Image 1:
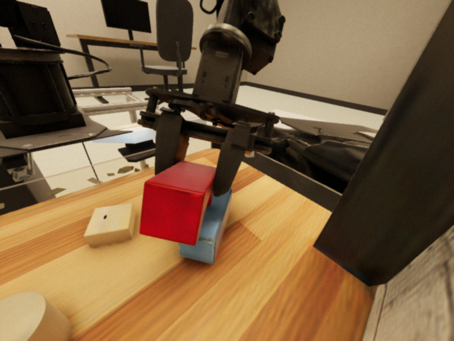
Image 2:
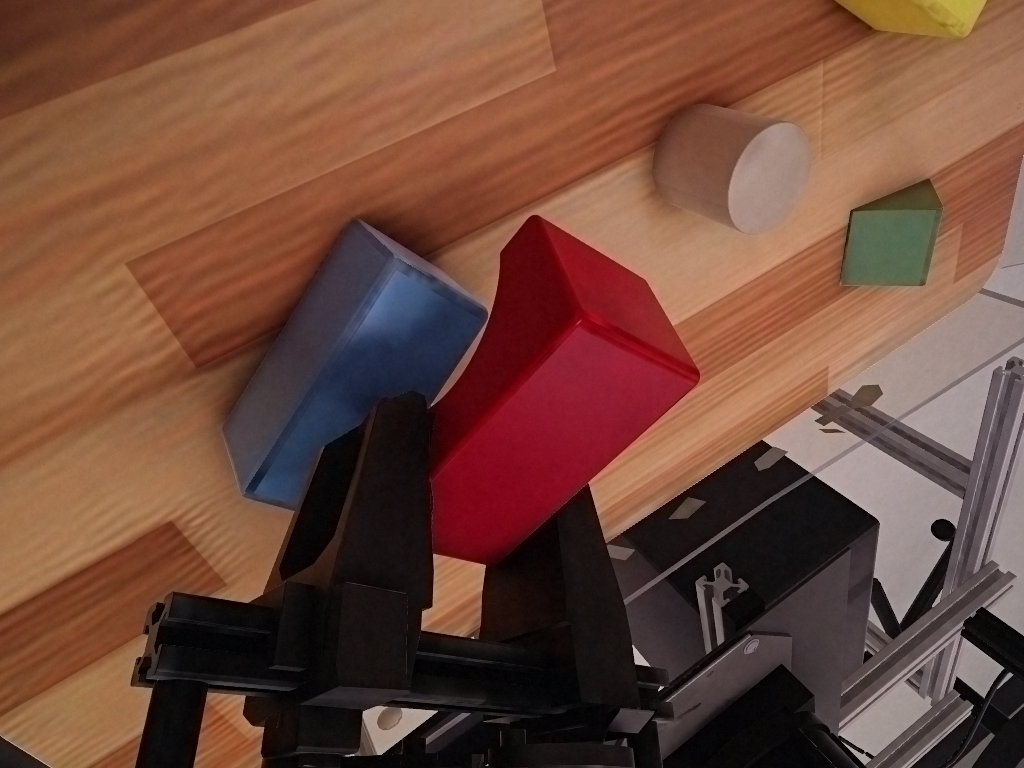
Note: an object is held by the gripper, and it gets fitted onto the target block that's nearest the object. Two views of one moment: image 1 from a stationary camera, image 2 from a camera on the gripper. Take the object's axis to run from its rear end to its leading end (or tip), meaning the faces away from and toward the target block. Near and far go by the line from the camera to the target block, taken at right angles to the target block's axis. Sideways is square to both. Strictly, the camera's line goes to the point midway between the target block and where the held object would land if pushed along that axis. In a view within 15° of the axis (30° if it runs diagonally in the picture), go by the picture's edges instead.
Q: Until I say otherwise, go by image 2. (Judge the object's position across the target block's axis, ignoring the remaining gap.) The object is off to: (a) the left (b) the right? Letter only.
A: b
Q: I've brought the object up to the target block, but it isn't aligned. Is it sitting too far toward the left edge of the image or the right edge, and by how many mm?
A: The right edge, 26.4 mm
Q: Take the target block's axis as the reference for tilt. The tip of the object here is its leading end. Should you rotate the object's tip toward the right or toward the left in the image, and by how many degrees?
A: Toward the left, 20°
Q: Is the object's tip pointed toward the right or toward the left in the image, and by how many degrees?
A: Toward the right, 20°
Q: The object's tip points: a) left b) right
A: b
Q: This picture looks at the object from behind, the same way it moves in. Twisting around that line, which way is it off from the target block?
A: Counterclockwise.
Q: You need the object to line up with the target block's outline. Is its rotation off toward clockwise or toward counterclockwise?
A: It's off toward counterclockwise.
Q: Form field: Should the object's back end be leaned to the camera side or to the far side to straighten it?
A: The back end should be leaned 4° to the camera side.
